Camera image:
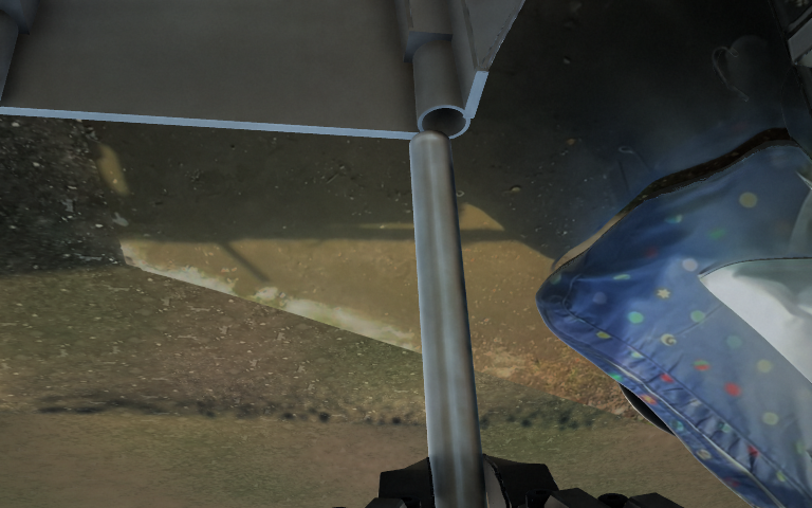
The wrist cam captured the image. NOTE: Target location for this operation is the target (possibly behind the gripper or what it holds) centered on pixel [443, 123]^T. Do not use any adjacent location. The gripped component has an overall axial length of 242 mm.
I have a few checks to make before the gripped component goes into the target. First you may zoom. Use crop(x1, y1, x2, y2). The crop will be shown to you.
crop(310, 90, 510, 290)
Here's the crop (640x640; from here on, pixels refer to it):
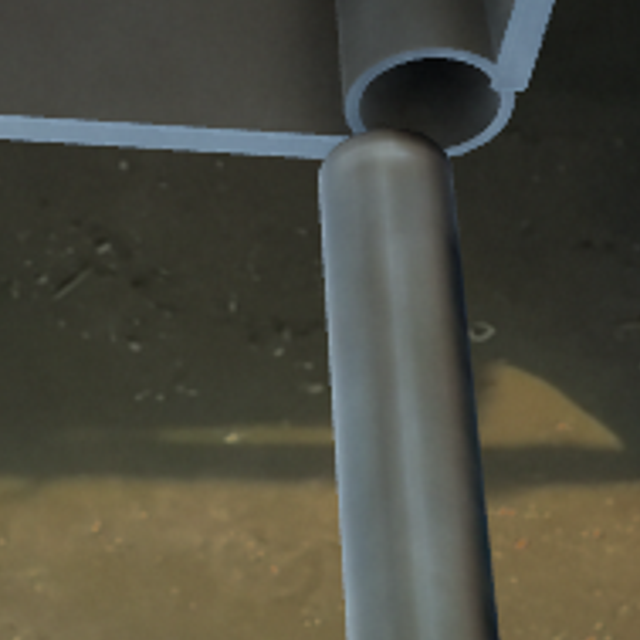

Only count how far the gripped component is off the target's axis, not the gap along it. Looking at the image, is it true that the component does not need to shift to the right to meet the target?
No

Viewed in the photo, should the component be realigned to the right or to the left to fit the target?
Right

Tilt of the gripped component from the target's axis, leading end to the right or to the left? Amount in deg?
0°

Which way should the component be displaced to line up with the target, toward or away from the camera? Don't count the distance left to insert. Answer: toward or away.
toward

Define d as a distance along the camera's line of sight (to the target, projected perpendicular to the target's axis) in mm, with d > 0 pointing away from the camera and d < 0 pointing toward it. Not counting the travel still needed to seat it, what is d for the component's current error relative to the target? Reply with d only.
2

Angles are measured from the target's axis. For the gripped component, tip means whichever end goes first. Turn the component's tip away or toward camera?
toward

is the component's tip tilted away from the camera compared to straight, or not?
yes

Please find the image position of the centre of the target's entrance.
(429, 105)

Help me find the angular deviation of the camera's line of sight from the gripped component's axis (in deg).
47

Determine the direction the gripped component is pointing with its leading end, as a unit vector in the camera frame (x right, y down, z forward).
[-0.04, -0.81, 0.59]

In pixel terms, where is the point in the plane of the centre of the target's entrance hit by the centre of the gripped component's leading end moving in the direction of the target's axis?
(381, 123)
